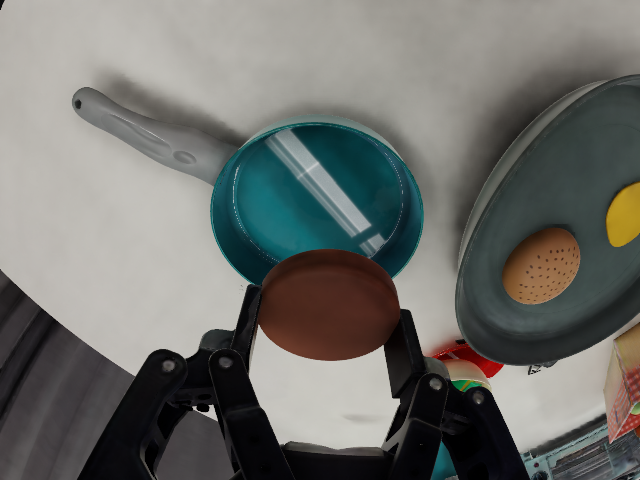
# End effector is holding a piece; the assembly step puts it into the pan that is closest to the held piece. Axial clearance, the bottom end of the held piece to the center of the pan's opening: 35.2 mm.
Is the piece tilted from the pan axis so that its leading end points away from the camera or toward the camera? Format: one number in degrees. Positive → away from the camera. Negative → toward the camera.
-0.3

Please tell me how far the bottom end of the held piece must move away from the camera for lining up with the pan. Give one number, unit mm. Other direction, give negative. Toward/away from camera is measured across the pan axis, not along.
-15.8

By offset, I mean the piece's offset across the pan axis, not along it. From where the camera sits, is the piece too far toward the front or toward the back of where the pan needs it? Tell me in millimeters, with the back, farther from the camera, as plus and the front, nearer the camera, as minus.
+15.8 mm

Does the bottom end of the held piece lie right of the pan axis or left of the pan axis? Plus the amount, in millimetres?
8.7 mm right

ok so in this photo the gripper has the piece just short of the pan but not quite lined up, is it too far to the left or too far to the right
too far to the right

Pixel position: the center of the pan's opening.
[315, 229]

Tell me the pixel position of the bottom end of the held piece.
[329, 301]

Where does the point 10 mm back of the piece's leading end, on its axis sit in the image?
[329, 317]

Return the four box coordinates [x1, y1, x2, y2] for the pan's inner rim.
[212, 126, 421, 302]

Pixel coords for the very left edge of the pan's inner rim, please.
[213, 225]

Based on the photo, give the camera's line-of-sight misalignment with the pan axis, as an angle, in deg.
34.4

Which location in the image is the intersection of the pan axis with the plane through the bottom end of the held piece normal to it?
[311, 275]

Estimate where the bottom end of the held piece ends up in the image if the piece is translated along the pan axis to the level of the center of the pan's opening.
[330, 254]

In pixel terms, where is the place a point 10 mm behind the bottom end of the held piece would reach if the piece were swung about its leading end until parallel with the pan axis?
[329, 317]

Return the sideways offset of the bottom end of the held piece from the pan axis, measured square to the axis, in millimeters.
18.1
